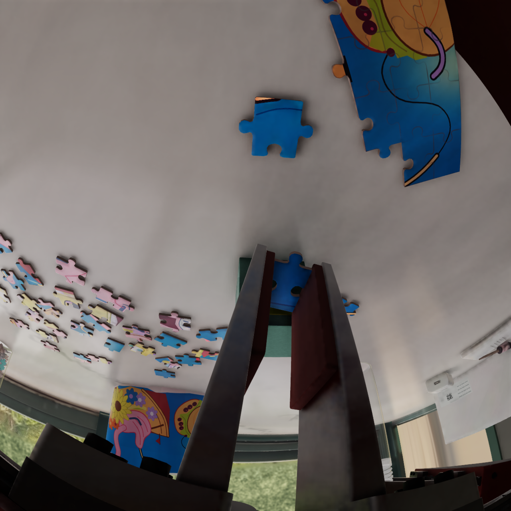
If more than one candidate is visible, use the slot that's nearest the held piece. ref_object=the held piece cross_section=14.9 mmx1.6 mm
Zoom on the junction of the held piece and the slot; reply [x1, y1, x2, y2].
[220, 230, 330, 340]
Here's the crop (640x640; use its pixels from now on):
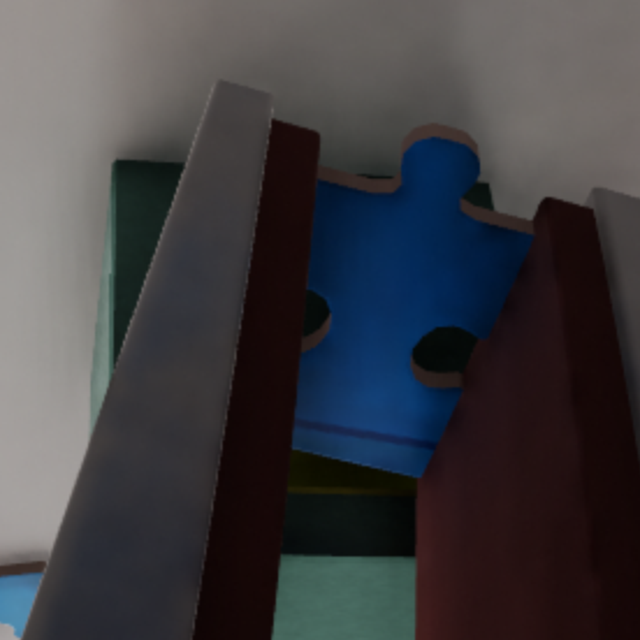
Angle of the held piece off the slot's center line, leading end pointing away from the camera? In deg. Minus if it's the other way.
-12
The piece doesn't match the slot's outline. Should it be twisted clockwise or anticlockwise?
anticlockwise
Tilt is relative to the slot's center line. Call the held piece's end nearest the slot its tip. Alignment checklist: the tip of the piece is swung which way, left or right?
left
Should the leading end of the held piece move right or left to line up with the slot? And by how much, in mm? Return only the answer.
0.1 mm right
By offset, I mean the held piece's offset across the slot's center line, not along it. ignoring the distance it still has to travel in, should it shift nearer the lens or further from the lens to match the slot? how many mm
further from the lens, 1.9 mm
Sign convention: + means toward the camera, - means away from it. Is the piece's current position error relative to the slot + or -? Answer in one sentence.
The error is +.
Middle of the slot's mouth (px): (321, 458)
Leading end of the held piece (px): (323, 448)
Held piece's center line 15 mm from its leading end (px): (396, 270)
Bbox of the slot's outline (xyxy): [188, 425, 454, 490]
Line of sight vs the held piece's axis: 49 degrees
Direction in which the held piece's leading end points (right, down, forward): [-0.24, 0.81, 0.53]
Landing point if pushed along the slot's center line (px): (313, 480)
